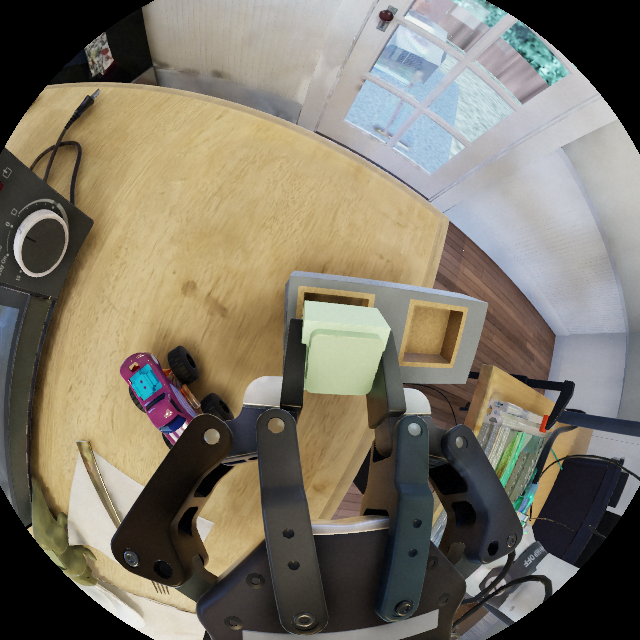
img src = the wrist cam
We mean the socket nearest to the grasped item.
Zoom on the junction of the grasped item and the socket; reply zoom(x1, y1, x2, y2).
zoom(270, 260, 410, 400)
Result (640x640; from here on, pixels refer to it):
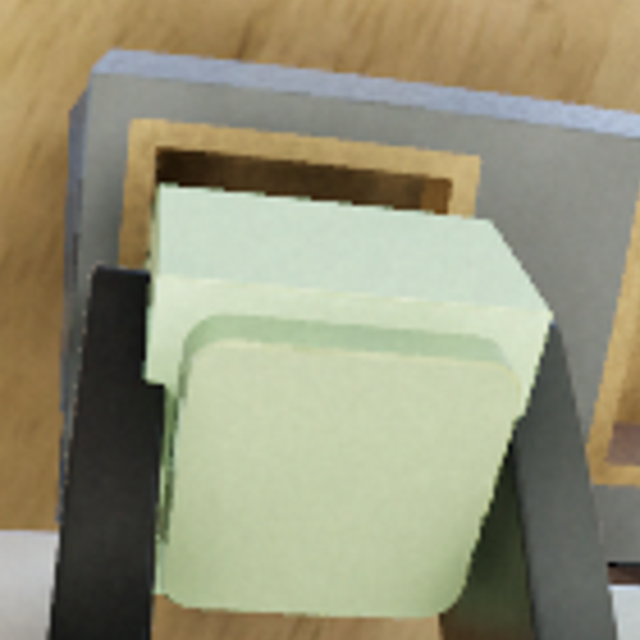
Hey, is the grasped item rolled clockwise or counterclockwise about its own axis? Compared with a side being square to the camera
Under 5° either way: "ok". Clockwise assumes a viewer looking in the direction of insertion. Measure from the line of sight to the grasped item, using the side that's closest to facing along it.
Clockwise
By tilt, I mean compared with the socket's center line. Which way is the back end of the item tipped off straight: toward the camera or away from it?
The back end is tipped away from the camera.
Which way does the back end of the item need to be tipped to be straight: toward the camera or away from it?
The back end needs to be tipped toward the camera.
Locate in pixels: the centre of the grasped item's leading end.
[302, 350]
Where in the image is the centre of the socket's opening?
[288, 305]
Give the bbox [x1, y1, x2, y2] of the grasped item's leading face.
[125, 183, 492, 490]
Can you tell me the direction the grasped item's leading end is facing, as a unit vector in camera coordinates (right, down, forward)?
[-0.06, -0.43, 0.90]
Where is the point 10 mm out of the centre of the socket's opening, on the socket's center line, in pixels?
[295, 334]
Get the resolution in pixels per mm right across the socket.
9.1
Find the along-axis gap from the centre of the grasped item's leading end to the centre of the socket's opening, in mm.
14.7 mm
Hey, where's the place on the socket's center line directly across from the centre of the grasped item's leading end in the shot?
[299, 350]
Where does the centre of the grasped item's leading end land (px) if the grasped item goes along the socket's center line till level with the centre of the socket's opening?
[290, 306]
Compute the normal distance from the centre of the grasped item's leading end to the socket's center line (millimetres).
0.3 mm
